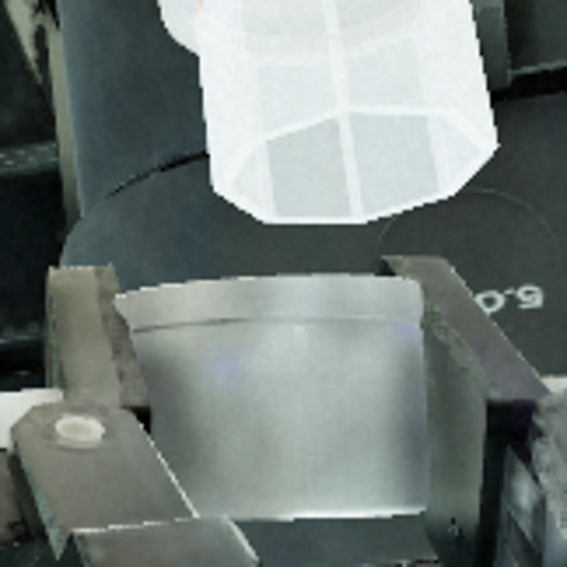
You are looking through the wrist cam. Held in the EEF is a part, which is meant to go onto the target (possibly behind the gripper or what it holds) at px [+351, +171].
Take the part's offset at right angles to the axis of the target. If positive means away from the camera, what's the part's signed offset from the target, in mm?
+15 mm

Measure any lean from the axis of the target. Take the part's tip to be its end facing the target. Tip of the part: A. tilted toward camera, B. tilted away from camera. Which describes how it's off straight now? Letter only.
A

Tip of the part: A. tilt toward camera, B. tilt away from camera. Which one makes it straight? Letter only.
B

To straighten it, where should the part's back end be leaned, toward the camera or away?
It should be leaned toward the camera.

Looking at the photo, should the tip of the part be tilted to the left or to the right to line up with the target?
To the left.

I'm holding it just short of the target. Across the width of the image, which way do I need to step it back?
To the right.

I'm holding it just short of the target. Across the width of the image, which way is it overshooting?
To the left.

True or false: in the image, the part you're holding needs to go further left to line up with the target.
False
